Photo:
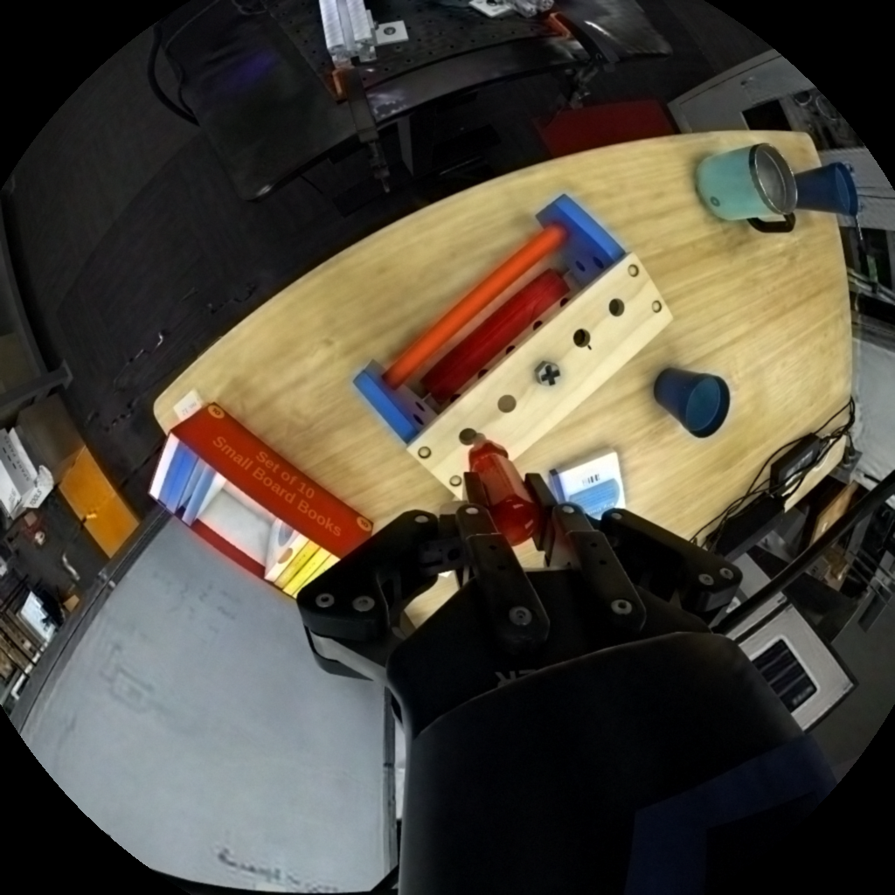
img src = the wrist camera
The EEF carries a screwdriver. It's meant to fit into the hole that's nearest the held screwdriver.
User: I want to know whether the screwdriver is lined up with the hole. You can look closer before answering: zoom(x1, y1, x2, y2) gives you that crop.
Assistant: zoom(430, 370, 530, 470)
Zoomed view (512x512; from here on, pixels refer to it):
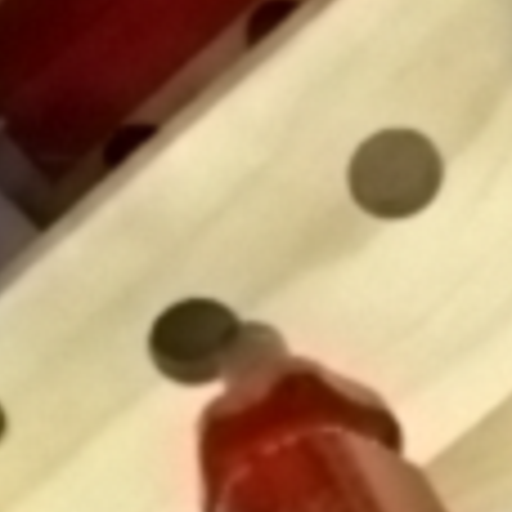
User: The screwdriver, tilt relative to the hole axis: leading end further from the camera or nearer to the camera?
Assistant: further
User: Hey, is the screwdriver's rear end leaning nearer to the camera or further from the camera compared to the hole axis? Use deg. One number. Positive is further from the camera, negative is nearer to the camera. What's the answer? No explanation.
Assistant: -6
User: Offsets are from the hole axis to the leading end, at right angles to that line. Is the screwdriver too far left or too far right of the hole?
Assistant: right
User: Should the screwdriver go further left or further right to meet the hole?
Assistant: left
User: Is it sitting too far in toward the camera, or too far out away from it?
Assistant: Too far in toward the camera
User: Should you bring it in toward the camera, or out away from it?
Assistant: Out away from it
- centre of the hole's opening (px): (197, 342)
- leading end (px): (242, 332)
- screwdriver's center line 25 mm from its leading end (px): (263, 384)
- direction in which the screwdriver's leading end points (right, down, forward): [-0.04, -0.31, 0.95]
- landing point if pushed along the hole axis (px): (227, 292)
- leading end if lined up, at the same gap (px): (209, 384)
